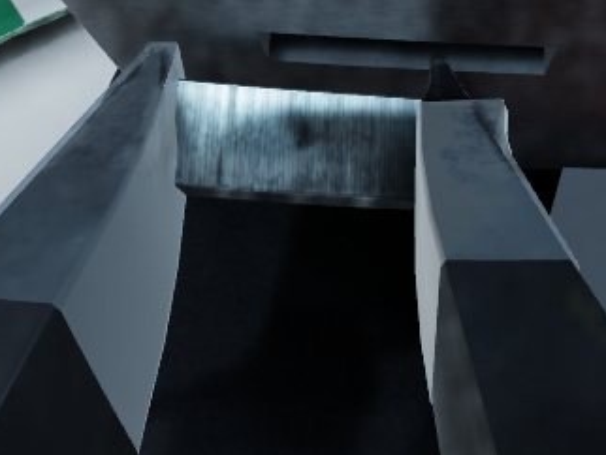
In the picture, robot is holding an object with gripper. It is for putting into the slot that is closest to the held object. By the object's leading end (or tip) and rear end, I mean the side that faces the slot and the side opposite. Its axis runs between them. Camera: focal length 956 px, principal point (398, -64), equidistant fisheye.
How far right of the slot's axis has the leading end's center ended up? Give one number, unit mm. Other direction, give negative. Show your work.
Leading end at (292, 94), slot at (406, 55)
Gap along the axis ≈ 5.0 mm
Pushed straight in, it lands at (296, 54)
Its miss has a component of 110.1 px left
Scale that way ≈ 8.45 px/mm
Offset = 110.1 / 8.45 = 13.0 mm
Answer: -13.0
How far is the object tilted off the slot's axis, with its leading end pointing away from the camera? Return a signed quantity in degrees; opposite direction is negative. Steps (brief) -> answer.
If it were straight, the object would be seen about 74° from end-on
It's seen about 73° from end-on
Its rear end leans 74 - 73 = 1° closer to the camera, so its leading end points farther from the camera
Answer: 1
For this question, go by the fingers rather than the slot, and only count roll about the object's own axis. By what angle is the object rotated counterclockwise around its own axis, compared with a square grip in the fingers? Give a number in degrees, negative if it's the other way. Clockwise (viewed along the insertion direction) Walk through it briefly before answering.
Across its leading end, its midline runs from (167, 84) to (416, 102)
Square in the fingers, that would run from (169, 90) to (418, 97)
So it's rolled about 9° clockwise
Answer: -9
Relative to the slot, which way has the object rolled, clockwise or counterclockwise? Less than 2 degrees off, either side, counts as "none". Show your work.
Across its leading end, its midline runs from (167, 84) to (416, 102)
Matched to the slot, that would run from (170, 90) to (418, 97)
So it's rolled about 9° clockwise
Answer: clockwise
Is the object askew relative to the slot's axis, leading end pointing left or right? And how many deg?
2 degrees left
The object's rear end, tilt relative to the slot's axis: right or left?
right
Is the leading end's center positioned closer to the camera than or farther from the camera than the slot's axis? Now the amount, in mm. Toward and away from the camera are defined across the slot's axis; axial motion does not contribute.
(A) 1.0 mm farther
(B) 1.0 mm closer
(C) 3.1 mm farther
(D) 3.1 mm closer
C
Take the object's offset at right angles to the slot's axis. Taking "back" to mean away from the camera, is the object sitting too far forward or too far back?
too far back
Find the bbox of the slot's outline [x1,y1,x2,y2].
[256, 31, 558, 75]
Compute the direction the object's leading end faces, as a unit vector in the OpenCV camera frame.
[0.01, -0.89, 0.45]
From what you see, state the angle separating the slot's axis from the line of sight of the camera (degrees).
72
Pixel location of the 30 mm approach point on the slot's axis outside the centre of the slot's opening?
(392, 312)
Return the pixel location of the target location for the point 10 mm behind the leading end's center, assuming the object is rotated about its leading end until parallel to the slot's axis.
(284, 177)
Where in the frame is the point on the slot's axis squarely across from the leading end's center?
(404, 96)
